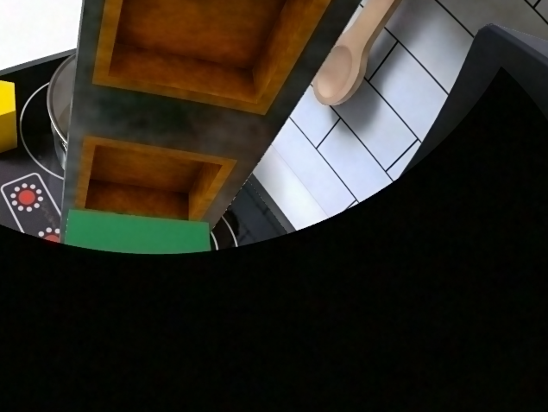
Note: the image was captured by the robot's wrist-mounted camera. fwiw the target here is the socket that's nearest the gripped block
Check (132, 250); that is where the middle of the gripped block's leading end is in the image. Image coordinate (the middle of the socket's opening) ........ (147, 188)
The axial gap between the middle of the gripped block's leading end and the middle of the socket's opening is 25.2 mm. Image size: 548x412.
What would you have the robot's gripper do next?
Swing the gripped block's rear end 5° farther from the camera, pivoting on its leading end. Roll it 4° clockwise, as seen from its rear end. Move the gripped block 0.37 cm right and 0.43 cm farther from the camera. Then slide it straight in.

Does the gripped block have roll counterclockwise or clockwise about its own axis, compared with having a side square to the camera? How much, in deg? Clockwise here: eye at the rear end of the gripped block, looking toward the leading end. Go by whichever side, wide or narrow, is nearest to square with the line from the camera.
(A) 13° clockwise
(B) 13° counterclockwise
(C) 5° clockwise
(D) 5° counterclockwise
C

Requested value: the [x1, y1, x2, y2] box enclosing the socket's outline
[84, 144, 222, 222]

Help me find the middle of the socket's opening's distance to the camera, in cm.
15.4 cm

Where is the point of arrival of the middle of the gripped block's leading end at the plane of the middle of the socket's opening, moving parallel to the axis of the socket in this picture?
(137, 180)
